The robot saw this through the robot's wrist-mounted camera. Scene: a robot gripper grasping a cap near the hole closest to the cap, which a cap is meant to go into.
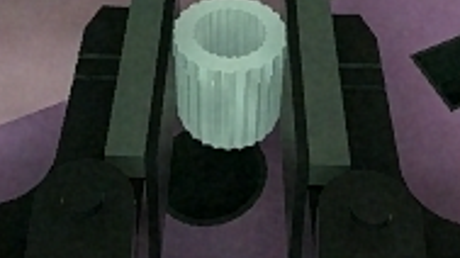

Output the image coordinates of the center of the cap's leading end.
(228, 115)
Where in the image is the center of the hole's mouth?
(208, 172)
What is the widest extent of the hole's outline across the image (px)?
103 px
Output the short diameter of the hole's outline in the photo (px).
89 px
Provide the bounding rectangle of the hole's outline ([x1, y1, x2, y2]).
[158, 129, 260, 219]
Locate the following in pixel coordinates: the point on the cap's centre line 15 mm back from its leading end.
(229, 43)
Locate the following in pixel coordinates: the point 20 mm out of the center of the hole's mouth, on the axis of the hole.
(192, 95)
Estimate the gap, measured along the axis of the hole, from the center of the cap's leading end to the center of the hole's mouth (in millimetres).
14.7 mm
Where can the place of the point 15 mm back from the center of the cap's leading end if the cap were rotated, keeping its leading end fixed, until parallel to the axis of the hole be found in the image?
(216, 52)
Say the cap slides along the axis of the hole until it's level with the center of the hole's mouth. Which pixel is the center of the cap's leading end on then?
(238, 171)
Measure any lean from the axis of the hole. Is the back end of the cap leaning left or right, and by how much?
Right, 8.3°
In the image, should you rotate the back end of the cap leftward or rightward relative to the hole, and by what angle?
Leftward, 8.3°
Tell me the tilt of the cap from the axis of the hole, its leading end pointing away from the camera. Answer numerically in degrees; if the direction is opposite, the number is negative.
-5.3
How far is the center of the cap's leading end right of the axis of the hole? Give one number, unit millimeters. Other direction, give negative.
4.9
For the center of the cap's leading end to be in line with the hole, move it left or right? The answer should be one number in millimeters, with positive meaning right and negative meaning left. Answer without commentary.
-4.9
